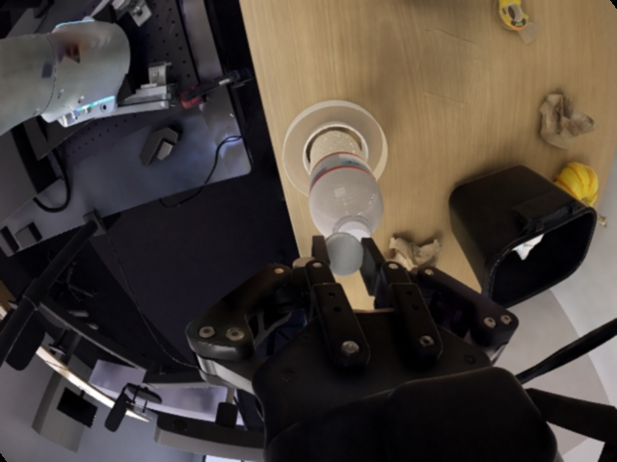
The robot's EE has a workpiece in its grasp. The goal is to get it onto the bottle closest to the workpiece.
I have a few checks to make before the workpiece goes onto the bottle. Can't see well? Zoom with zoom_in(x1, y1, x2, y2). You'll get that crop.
zoom_in(290, 190, 390, 290)
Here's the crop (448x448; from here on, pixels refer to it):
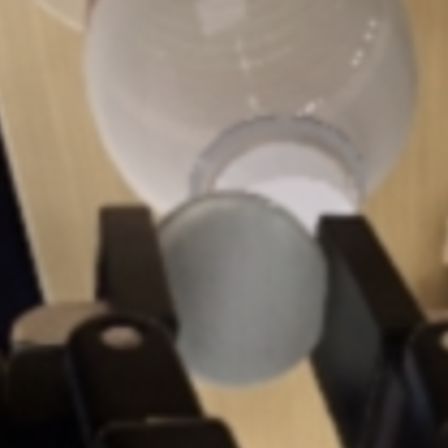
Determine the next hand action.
Tilt the workpiece's tail end 9° to the left and 30° away from the viewer, pivoting on its leading end. Shift the workpiece 1.0 cm to the right. Then slide it straight on.
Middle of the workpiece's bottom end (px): (227, 283)
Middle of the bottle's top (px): (285, 236)
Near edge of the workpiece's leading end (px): (203, 193)
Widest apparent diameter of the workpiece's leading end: 188 px
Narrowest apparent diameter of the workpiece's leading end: 182 px
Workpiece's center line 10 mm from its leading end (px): (238, 295)
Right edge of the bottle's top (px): (357, 224)
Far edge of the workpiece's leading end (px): (250, 371)
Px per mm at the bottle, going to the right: 6.5
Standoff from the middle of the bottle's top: 0.8 cm
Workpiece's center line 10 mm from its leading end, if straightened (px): (233, 329)
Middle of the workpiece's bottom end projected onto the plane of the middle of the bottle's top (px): (223, 248)
